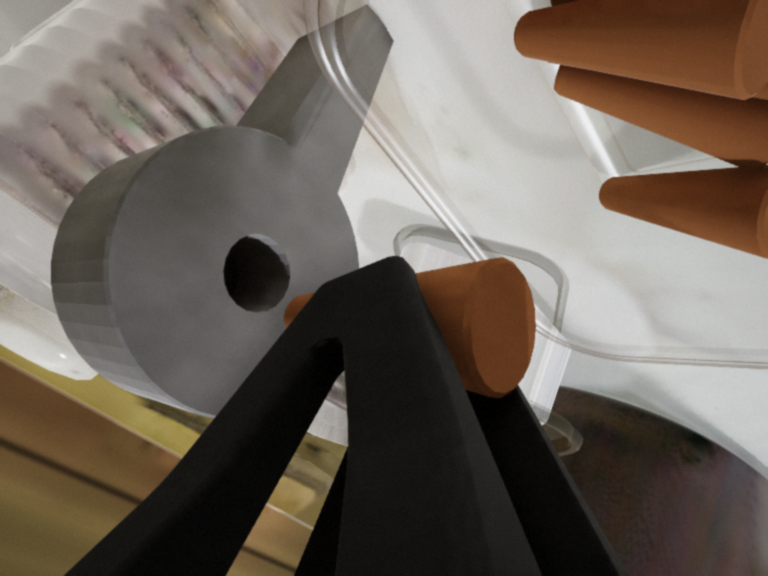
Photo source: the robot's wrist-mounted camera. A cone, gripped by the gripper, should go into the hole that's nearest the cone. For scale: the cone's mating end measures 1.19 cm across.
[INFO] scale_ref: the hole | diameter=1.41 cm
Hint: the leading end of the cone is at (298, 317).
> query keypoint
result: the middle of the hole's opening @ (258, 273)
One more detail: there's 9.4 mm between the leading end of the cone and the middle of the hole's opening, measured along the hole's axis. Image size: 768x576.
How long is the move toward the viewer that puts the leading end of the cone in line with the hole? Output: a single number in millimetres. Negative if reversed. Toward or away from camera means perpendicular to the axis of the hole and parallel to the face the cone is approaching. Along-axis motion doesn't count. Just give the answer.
+1.9
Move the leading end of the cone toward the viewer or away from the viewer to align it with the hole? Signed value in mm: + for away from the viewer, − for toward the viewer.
-1.9
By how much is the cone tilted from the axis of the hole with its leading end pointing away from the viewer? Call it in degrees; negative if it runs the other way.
-1
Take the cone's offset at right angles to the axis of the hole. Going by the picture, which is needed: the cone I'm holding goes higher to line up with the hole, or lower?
higher
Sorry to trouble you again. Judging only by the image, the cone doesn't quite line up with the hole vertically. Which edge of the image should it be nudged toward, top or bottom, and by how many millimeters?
Top, 7.6 mm
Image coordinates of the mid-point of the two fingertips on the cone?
(403, 302)
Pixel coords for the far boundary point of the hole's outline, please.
(290, 275)
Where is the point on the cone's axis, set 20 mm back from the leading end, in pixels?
(384, 321)
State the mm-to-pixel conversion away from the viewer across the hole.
4.7
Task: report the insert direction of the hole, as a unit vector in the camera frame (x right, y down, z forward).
[-0.74, 0.00, 0.68]
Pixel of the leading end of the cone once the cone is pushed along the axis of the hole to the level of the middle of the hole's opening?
(266, 315)
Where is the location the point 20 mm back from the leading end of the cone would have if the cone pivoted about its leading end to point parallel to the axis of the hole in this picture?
(383, 322)
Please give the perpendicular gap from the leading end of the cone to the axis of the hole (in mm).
7.9 mm
